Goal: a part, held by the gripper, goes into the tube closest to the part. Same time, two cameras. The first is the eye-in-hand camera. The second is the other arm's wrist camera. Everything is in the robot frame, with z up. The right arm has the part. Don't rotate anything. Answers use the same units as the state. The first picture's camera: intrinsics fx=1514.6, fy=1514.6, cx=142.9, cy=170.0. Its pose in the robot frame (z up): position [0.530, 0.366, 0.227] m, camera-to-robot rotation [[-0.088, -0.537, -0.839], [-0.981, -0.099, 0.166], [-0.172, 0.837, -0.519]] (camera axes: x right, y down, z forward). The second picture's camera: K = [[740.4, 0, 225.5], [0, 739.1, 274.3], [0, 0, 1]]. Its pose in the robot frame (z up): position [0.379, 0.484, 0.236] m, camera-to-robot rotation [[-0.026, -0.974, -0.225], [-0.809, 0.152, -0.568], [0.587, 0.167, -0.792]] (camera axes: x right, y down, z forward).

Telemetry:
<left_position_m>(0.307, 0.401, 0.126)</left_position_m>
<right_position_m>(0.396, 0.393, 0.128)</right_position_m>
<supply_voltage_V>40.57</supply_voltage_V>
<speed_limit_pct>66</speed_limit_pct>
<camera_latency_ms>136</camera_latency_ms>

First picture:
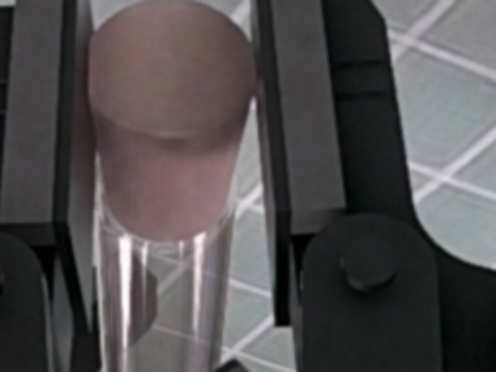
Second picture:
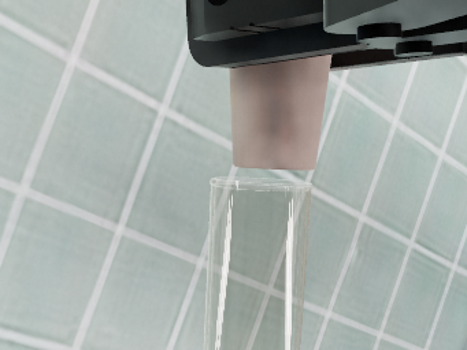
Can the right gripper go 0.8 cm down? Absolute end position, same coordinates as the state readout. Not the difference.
(0.396, 0.393, 0.120)
